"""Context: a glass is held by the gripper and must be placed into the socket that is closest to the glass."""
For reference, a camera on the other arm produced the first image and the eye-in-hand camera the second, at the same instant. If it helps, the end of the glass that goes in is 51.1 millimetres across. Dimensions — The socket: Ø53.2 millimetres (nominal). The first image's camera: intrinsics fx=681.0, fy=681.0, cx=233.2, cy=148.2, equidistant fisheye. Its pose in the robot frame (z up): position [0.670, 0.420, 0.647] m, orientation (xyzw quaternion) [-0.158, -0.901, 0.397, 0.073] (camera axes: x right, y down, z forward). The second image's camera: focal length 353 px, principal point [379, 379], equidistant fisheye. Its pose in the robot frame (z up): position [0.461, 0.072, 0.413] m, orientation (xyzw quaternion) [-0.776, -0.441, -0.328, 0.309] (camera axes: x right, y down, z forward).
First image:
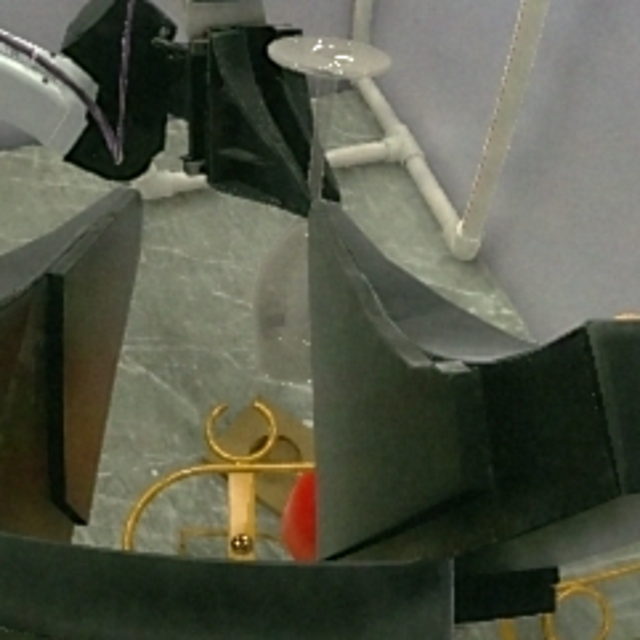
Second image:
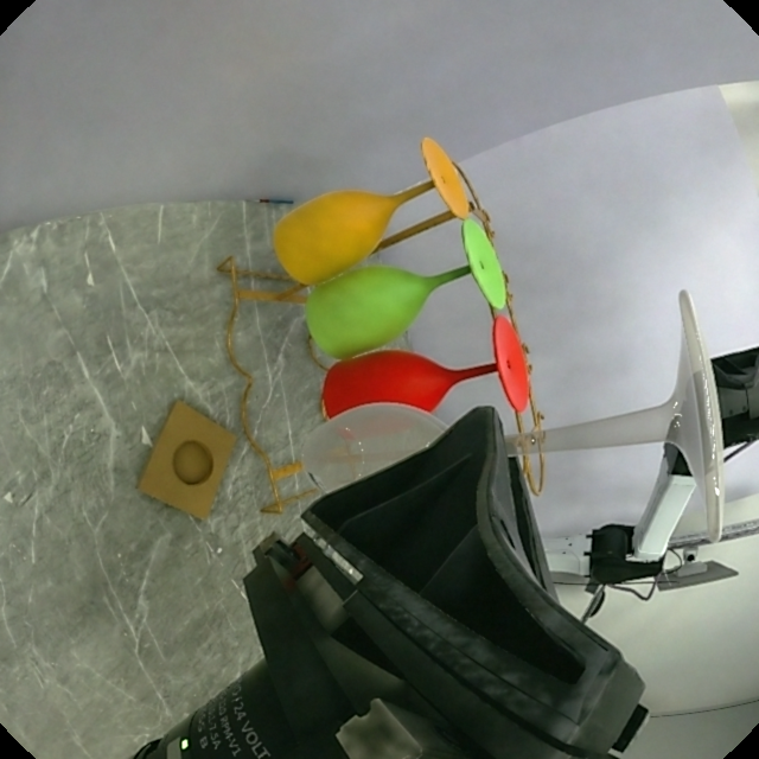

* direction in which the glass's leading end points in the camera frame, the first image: [-0.07, 0.90, 0.42]
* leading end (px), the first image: [289, 361]

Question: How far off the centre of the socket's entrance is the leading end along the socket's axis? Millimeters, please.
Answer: Can't tell exactly from this far: probably 202 to 271 mm. A closer look would help.

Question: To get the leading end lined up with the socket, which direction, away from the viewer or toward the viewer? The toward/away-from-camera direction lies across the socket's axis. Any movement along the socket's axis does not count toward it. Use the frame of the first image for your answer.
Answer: away

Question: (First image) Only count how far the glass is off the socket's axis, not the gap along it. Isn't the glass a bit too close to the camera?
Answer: Yes
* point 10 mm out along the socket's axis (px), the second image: [196, 462]
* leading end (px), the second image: [333, 458]
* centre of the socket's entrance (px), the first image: [274, 458]
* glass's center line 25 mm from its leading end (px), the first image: [293, 333]
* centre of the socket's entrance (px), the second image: [193, 462]
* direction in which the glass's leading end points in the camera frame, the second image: [-0.56, 0.22, 0.80]
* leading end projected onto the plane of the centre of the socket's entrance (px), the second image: [204, 462]
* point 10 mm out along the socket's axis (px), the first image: [274, 454]

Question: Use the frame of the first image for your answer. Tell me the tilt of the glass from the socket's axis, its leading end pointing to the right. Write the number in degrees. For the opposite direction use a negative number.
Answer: -1

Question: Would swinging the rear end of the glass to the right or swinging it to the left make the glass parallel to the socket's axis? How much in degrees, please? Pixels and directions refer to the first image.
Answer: left, 1°
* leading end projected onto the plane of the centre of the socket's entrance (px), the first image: [272, 471]

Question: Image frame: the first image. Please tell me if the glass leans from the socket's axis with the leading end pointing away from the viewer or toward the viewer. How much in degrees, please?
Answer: toward, 18°

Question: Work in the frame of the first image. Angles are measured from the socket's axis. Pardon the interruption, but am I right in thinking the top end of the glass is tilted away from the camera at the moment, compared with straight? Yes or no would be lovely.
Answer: Yes
